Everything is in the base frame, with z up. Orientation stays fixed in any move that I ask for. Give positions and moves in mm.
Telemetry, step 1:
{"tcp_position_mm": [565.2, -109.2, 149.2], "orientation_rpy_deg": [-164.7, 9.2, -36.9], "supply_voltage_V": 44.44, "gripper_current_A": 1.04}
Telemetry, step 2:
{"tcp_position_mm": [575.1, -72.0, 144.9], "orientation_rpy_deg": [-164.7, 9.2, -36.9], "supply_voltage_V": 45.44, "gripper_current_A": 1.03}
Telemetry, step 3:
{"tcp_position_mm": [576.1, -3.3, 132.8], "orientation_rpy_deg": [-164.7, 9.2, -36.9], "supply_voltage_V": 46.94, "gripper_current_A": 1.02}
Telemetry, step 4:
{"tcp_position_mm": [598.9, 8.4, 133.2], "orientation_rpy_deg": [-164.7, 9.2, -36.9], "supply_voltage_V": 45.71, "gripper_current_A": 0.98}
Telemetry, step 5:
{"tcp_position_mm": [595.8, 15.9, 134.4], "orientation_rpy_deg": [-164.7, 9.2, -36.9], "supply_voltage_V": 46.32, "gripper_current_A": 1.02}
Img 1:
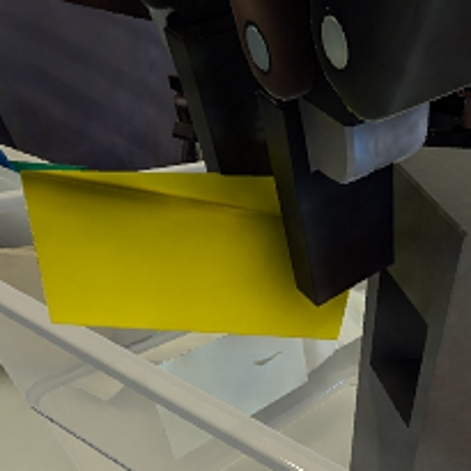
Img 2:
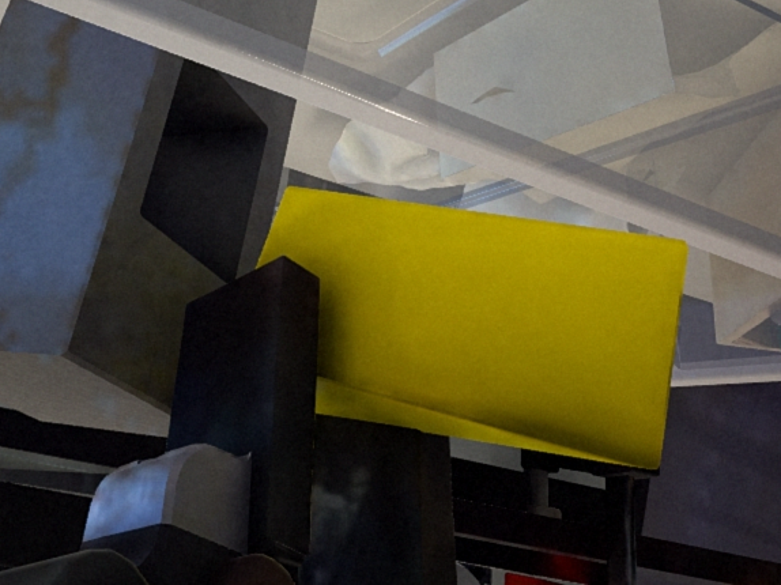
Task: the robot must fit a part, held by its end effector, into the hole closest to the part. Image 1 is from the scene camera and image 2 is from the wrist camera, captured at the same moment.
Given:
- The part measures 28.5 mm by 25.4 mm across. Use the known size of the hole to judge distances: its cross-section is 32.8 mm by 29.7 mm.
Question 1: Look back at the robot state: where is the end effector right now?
[595.8, 15.9, 134.4]
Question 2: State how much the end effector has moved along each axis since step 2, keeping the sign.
[20.7, 87.9, -10.5]
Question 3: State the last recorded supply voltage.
46.32 V
